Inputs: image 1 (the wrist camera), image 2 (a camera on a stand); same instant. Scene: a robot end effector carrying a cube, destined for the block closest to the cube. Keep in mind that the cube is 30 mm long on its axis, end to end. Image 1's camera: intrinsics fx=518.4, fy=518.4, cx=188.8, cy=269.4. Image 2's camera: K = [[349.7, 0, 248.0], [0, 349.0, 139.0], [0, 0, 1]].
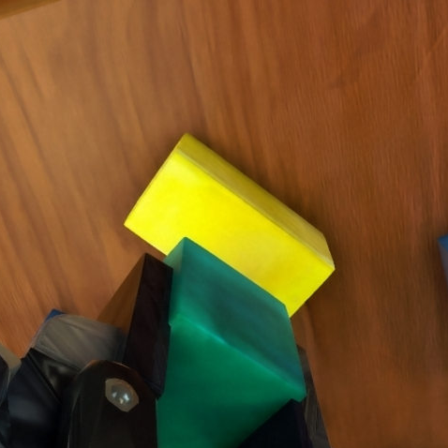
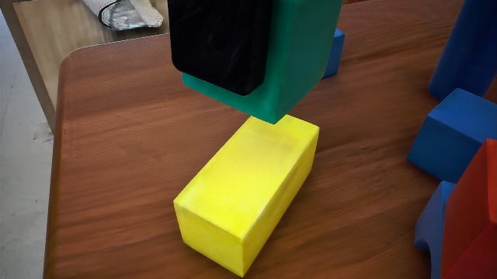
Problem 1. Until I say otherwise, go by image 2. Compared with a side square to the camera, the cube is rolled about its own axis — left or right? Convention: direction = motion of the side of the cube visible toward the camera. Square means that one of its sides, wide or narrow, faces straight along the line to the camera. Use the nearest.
left
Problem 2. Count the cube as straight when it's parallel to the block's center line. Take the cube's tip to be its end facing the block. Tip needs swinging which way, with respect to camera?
Away from the camera.
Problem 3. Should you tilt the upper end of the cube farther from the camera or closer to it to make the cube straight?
closer
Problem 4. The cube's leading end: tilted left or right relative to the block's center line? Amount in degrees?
left, 4.4°
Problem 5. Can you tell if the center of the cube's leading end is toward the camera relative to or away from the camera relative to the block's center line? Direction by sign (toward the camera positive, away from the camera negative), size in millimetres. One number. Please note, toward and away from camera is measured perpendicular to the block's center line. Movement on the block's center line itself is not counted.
6.6
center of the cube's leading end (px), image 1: [198, 312]
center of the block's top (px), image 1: [229, 247]
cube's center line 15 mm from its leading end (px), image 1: [197, 353]
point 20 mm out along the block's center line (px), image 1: [228, 276]
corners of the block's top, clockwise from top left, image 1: [174, 150], [337, 269], [276, 332], [121, 225]
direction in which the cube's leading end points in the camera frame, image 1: [0.03, -0.50, 0.87]
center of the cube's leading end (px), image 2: [256, 81]
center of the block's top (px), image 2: [253, 159]
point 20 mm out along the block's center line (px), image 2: [253, 119]
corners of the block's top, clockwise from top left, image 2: [261, 103], [321, 126], [242, 240], [171, 200]
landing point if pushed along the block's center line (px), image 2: [254, 173]
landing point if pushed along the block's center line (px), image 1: [207, 246]
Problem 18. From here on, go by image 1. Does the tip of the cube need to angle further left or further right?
Further right
